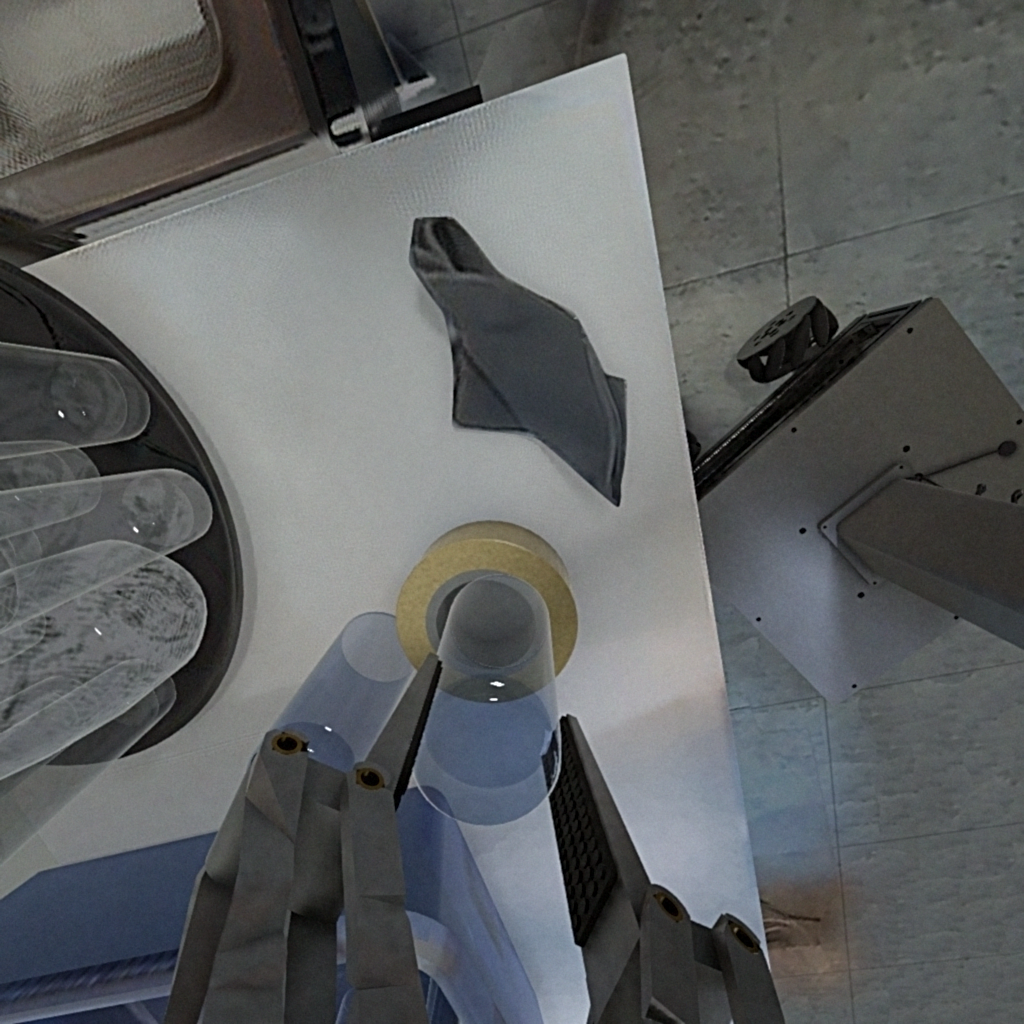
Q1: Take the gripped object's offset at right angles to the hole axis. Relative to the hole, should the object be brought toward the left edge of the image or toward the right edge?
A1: It should be brought toward the left edge.
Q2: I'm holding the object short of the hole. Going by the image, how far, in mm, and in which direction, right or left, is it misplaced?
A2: 8 mm, right
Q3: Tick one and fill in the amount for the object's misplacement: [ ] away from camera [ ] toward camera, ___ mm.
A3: Toward camera, 7 mm
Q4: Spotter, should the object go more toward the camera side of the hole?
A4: No
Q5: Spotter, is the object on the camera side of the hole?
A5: Yes
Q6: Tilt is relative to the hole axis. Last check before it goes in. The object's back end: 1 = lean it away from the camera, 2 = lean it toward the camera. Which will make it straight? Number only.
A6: 1
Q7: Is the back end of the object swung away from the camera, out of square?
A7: No
